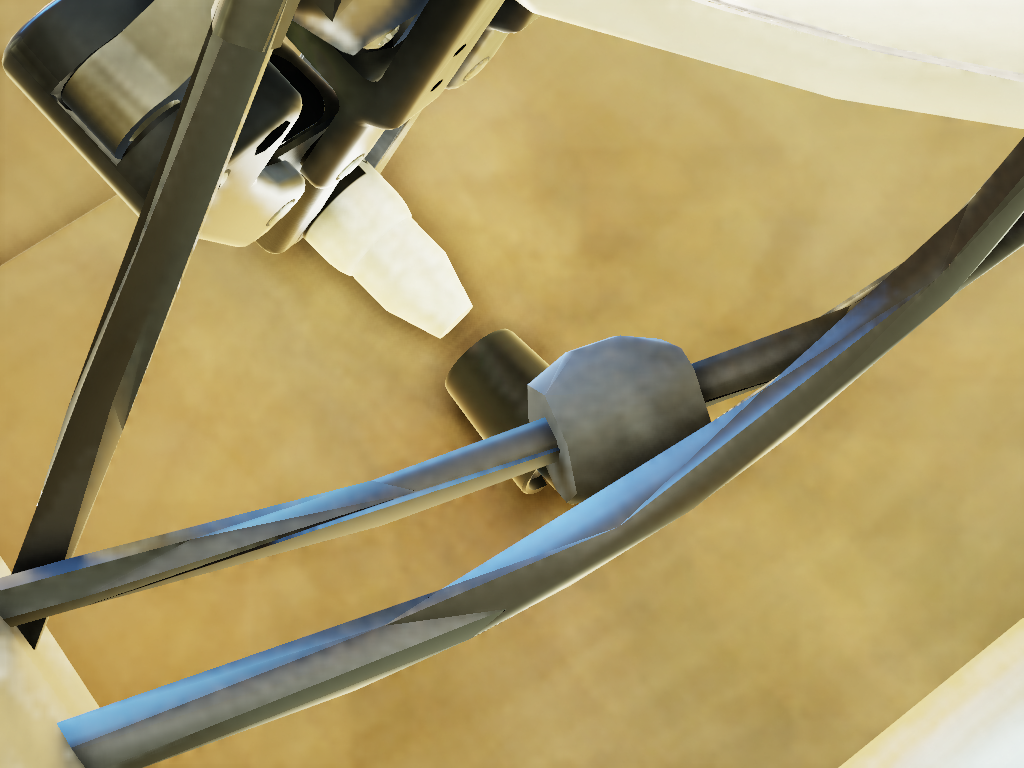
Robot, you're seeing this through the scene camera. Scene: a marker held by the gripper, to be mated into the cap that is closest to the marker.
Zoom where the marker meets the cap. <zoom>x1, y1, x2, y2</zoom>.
<zoom>280, 170, 550, 440</zoom>
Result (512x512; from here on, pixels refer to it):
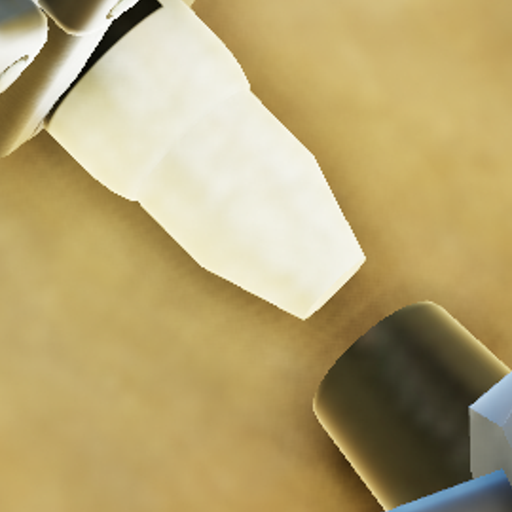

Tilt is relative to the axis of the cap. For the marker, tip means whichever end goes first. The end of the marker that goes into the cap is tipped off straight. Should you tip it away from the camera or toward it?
toward

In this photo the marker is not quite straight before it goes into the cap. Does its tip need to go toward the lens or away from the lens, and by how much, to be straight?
Toward the lens, 15°

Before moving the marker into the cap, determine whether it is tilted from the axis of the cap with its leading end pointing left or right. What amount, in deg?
2 degrees right

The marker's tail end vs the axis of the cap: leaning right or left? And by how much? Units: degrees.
2 degrees left

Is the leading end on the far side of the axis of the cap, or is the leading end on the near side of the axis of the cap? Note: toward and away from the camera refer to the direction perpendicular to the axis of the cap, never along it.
Near side

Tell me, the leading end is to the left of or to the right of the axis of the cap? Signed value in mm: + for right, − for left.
1.5

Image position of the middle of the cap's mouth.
(377, 360)

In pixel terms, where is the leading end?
(334, 288)

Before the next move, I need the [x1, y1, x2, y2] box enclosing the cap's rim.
[315, 304, 438, 416]

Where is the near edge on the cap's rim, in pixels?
(360, 341)

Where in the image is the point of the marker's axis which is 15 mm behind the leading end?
(219, 172)

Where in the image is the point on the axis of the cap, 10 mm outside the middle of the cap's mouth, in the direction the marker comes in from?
(309, 285)

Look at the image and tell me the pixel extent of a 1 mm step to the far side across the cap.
3.4

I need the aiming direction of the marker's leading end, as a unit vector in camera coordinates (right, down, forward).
[0.70, 0.71, -0.04]

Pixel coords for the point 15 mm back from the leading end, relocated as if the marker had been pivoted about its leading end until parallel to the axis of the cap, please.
(232, 175)

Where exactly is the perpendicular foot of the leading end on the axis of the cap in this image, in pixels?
(332, 311)

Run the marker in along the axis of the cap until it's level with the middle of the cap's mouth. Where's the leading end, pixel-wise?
(379, 338)

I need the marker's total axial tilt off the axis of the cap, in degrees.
15
